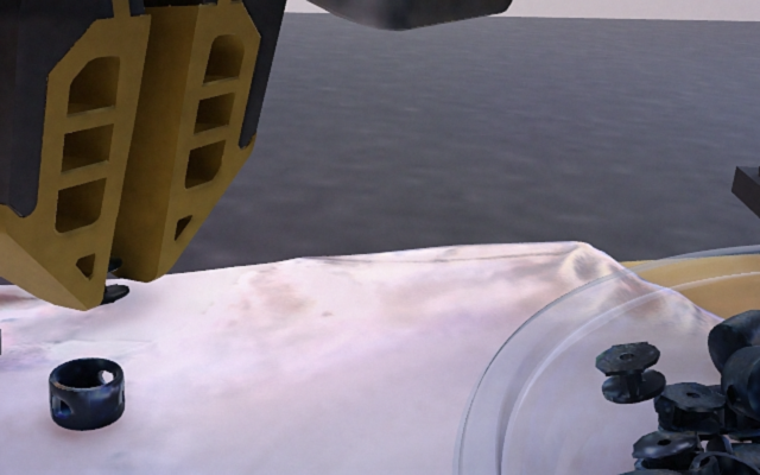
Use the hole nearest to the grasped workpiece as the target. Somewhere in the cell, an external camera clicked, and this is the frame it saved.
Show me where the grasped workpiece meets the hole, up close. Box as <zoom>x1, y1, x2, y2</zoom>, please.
<zoom>0, 220, 240, 460</zoom>
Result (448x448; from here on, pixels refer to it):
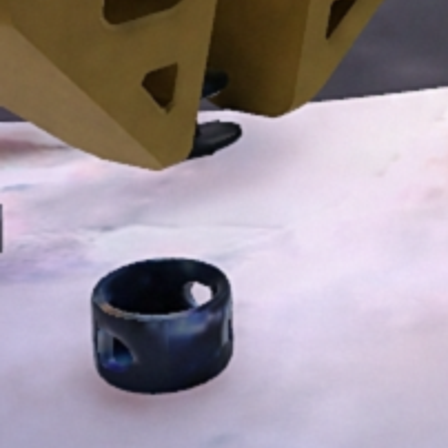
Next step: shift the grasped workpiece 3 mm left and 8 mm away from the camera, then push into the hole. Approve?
Not yet. Swing the grasped workpiece's back end 10° right and 11° toward the camera, pivoting on its lower end. Then make that move, and slide it straight in.
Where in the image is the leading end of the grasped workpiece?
[184, 148]
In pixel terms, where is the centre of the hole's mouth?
[161, 287]
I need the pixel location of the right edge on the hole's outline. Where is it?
[218, 282]
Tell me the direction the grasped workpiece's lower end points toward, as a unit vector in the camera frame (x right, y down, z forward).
[0.16, 0.96, 0.22]
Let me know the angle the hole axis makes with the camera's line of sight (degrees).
62
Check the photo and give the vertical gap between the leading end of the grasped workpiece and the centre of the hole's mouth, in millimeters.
22
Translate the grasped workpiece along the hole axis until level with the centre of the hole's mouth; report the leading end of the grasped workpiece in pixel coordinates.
[190, 318]
